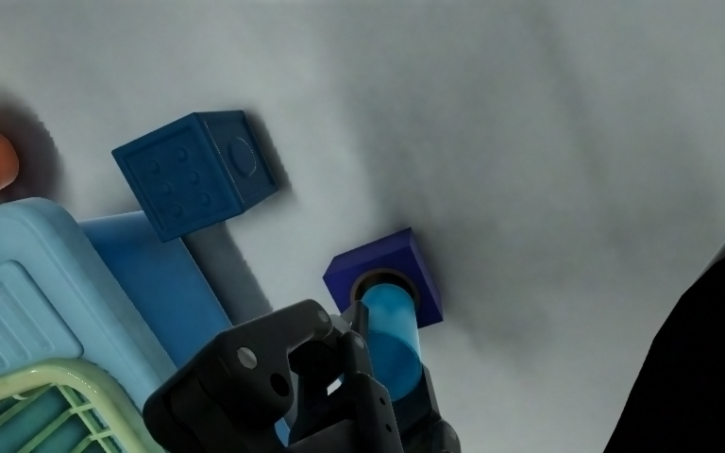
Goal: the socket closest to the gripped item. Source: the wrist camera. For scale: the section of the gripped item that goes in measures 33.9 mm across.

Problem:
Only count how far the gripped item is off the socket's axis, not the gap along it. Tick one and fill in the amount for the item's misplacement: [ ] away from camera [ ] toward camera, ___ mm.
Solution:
Away from camera, 3.2 mm
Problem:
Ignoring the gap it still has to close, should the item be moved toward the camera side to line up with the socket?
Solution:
Yes
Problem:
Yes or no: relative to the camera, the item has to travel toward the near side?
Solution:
Yes
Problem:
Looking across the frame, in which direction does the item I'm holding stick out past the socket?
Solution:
To the right.
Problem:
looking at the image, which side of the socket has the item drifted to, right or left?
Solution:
right
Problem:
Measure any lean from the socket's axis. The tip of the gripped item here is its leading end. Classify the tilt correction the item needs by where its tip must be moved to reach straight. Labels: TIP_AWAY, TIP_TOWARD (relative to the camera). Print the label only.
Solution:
TIP_AWAY
